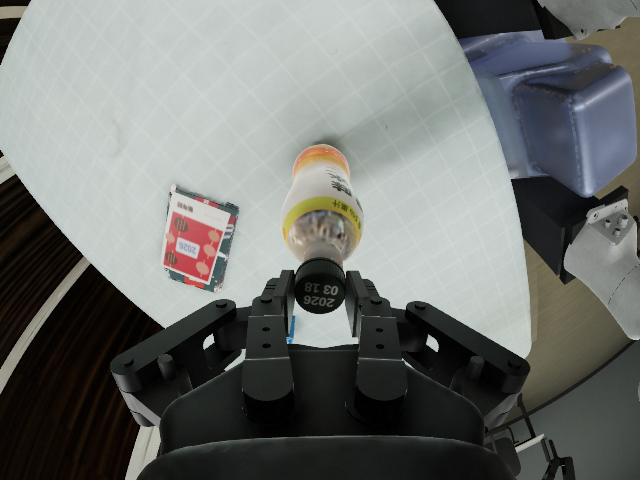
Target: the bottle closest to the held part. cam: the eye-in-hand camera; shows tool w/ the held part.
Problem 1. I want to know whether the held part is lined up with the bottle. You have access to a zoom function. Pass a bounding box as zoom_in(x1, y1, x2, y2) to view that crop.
zoom_in(260, 230, 360, 330)
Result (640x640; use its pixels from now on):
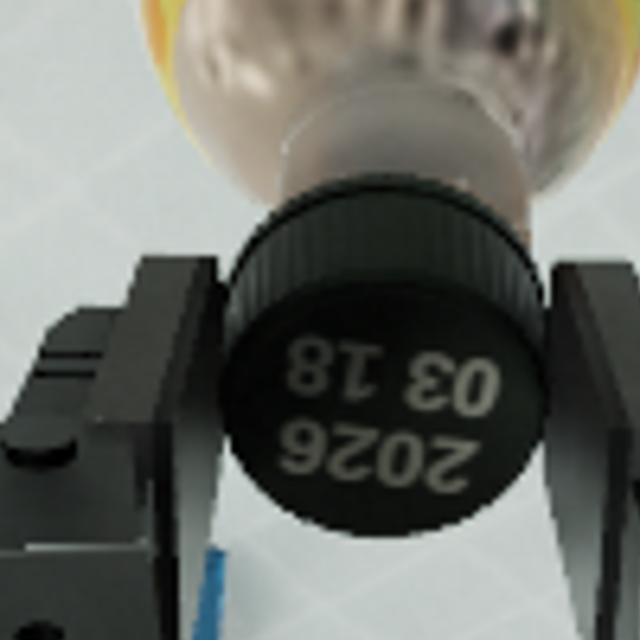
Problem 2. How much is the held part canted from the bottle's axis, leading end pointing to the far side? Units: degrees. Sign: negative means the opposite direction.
9
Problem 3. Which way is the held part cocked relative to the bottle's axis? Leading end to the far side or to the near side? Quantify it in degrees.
9° to the far side
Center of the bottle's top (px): (404, 278)
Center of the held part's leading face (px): (384, 315)
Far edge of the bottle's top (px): (405, 373)
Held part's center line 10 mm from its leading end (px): (384, 374)
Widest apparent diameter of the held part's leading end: 325 px
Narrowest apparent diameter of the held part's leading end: 274 px
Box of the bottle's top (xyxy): [274, 175, 532, 372]
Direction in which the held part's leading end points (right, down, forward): [0.00, -0.41, 0.91]
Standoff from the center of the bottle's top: 5.3 mm
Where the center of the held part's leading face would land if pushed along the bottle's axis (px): (383, 278)
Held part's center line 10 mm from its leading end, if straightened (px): (385, 388)
